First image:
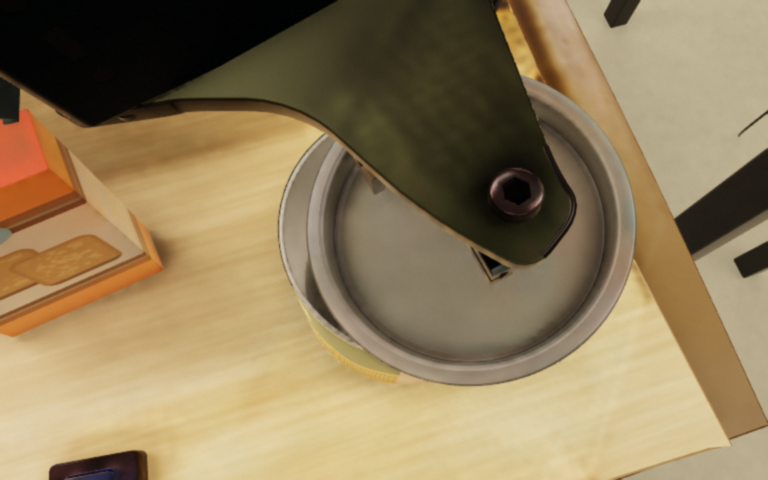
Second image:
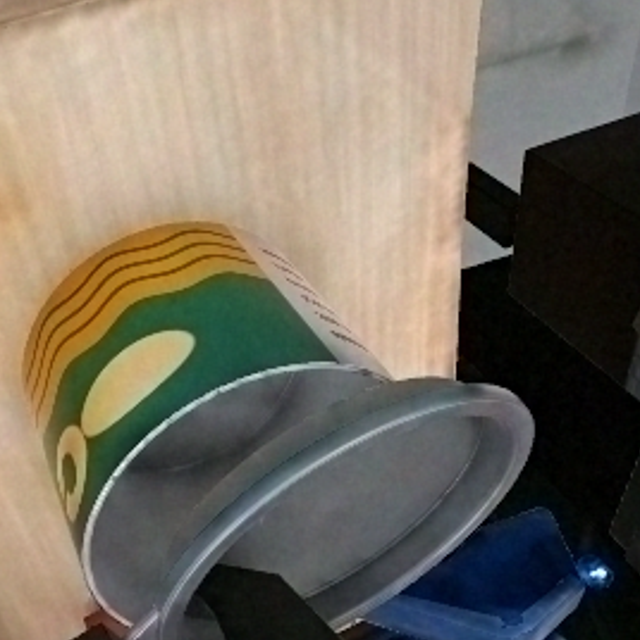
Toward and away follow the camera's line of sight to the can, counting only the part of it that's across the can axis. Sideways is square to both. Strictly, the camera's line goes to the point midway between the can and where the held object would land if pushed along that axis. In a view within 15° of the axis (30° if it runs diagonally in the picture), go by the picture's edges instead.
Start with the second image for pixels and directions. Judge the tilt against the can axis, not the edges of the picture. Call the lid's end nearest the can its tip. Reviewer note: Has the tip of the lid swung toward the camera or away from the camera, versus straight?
The tip has swung 13° toward the camera.
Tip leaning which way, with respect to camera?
Toward the camera.
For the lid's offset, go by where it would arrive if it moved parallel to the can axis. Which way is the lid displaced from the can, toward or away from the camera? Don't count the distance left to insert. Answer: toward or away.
toward
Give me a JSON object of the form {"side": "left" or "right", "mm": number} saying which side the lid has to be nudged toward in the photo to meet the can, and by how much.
{"side": "left", "mm": 9.5}
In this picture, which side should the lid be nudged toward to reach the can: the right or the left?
It should be nudged toward the left.
